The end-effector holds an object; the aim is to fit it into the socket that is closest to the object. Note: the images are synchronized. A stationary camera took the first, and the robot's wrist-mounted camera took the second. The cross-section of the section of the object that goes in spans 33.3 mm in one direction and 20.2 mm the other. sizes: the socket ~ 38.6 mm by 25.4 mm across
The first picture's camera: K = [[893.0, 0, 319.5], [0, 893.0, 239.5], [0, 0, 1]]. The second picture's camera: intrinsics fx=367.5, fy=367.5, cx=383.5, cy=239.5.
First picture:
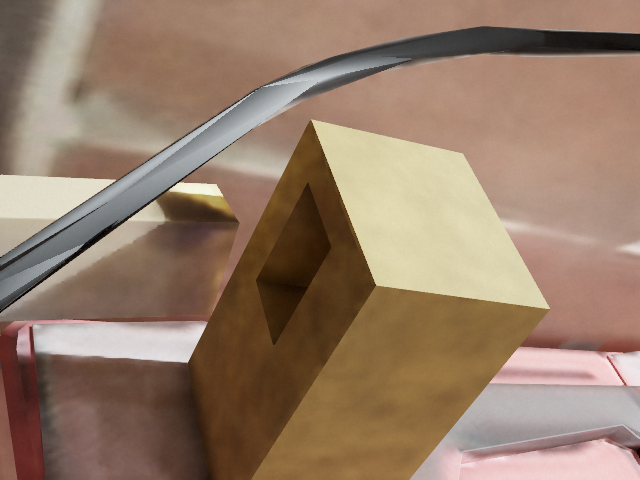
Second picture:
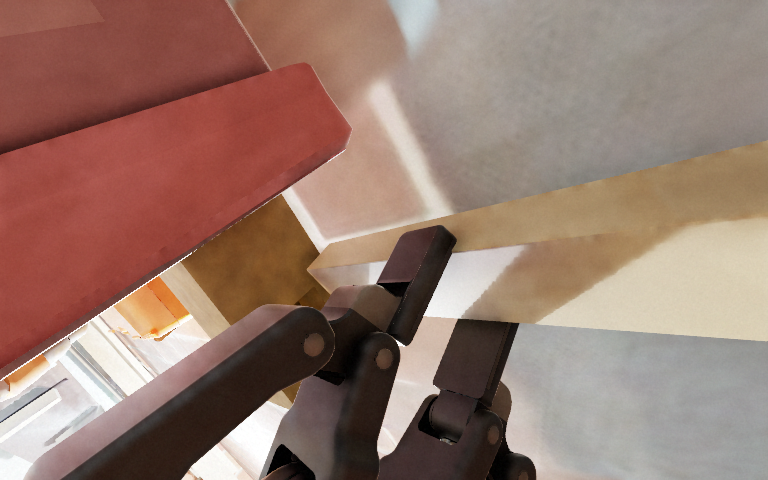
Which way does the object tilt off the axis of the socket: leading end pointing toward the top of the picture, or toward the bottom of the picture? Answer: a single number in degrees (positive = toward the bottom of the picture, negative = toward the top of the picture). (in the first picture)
-7

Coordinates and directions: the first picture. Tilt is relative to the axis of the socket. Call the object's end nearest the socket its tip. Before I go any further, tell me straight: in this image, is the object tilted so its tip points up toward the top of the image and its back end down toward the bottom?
Yes

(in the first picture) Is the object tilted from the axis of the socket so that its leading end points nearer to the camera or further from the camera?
further

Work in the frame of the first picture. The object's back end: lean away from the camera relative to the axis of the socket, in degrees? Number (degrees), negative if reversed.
-3

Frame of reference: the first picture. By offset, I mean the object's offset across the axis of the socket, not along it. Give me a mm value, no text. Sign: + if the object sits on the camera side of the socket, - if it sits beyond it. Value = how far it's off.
-28.1

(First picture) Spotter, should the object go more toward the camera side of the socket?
Yes

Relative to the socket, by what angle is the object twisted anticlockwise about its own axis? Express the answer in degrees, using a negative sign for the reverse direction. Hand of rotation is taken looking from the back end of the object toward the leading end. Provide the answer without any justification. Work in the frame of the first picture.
9

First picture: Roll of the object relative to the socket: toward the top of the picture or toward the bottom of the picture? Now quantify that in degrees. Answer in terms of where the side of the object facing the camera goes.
9° up

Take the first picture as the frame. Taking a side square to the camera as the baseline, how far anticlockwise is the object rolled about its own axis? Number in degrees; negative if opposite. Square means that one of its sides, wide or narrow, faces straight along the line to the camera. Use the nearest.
-35

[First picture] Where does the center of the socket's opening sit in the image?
[290, 265]

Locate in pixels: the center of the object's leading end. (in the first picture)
[214, 250]

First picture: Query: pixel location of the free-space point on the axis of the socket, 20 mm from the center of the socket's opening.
[221, 255]

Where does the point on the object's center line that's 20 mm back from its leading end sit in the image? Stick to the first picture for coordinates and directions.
[148, 249]

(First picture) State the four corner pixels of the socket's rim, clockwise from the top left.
[308, 181], [331, 247], [273, 347], [255, 280]

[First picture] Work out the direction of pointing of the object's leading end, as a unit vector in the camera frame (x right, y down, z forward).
[0.87, 0.02, 0.50]

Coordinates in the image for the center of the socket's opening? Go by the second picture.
[316, 327]

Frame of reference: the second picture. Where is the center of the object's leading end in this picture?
[337, 277]

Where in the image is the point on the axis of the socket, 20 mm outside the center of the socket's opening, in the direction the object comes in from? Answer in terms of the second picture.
[337, 328]

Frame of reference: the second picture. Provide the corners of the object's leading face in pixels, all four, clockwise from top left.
[328, 243], [366, 283], [345, 310], [305, 269]

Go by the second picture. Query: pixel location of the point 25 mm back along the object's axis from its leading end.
[360, 275]

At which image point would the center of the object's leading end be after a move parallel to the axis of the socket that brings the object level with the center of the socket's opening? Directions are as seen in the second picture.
[325, 278]

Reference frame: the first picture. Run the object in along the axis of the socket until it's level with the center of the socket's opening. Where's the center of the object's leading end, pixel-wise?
[251, 255]
